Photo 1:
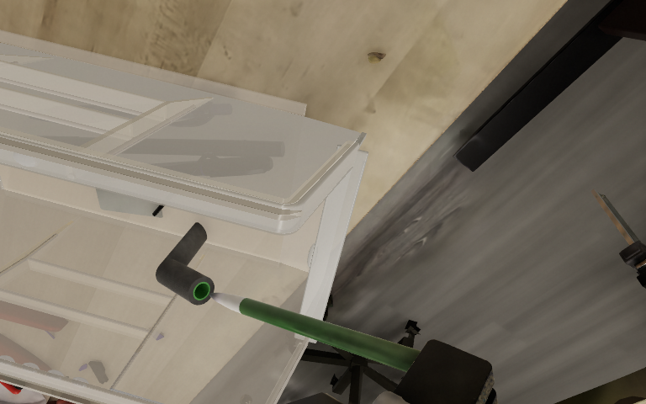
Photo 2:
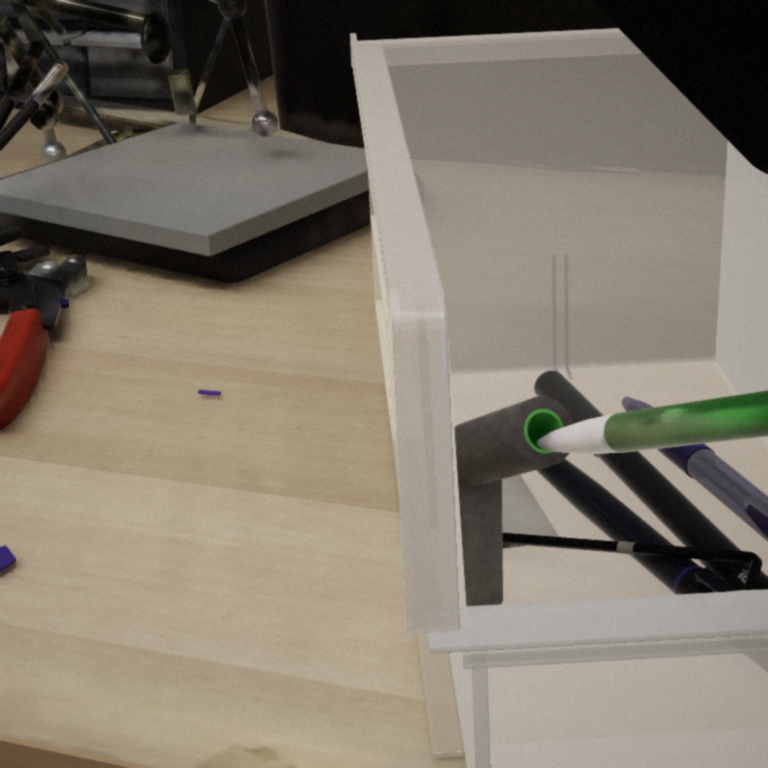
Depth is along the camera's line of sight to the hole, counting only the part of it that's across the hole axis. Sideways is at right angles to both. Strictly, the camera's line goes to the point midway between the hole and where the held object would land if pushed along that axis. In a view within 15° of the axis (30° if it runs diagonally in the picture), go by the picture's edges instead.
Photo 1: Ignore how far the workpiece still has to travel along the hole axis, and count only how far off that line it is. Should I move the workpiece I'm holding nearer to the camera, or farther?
I should move it nearer.
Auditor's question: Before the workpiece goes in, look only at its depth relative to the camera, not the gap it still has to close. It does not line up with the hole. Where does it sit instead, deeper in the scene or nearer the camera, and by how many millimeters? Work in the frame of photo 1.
Deeper in the scene, 4 mm
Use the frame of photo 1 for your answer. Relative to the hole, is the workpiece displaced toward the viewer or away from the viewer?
Away from the viewer
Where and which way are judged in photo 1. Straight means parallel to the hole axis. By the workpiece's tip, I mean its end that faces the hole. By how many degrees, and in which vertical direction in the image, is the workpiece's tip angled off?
7° down
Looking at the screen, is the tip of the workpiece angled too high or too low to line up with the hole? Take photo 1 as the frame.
Too low
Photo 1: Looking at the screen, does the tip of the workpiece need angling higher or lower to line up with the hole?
Higher
